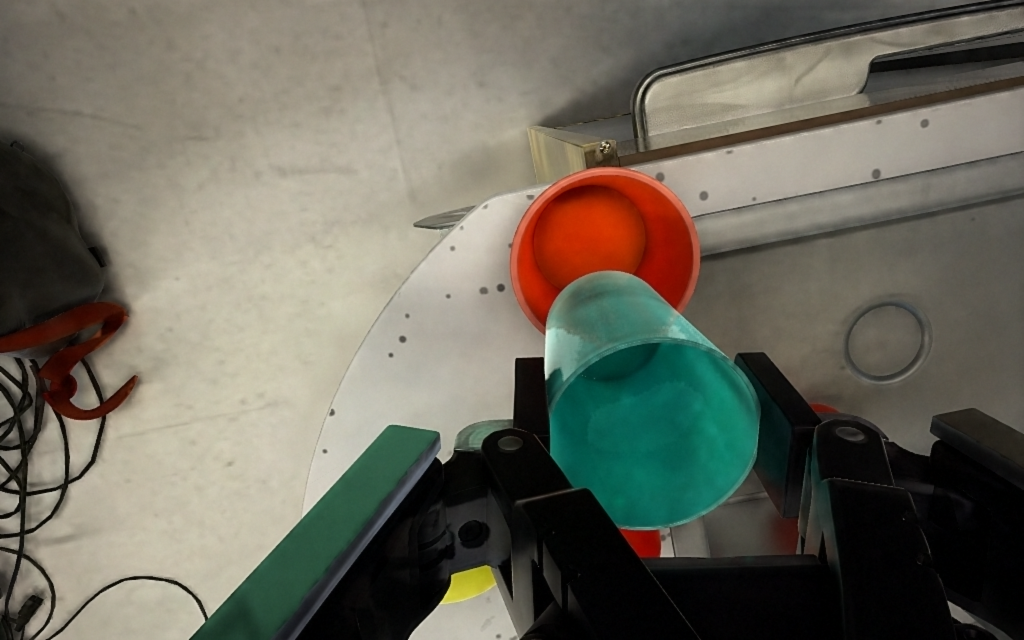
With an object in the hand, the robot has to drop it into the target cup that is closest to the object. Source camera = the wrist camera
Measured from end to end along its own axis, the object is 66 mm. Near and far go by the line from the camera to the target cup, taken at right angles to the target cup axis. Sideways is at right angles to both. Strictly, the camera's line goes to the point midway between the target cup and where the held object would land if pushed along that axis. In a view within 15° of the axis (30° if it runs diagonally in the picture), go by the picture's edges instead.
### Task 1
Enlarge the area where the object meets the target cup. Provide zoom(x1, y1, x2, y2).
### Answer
zoom(370, 40, 870, 540)
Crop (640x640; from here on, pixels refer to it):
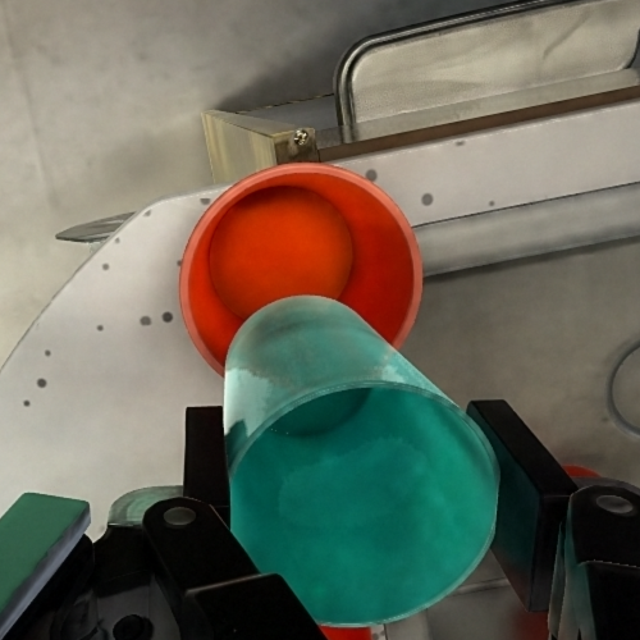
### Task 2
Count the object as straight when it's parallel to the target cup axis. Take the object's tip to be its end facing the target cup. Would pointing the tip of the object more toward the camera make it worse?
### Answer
Yes
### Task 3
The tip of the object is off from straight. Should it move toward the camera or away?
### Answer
away
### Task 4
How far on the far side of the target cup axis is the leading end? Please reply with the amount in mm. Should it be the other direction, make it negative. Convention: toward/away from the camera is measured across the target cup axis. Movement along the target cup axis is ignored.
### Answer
+15.9
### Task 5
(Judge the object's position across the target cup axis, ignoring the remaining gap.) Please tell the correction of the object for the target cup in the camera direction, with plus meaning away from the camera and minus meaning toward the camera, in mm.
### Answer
-15.9 mm
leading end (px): [301, 367]
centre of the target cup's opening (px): [301, 287]
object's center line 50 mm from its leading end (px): [342, 467]
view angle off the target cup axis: 15°
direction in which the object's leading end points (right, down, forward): [-0.03, -0.37, 0.93]
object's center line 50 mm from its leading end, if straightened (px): [341, 446]
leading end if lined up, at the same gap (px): [304, 291]
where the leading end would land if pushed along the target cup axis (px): [298, 361]
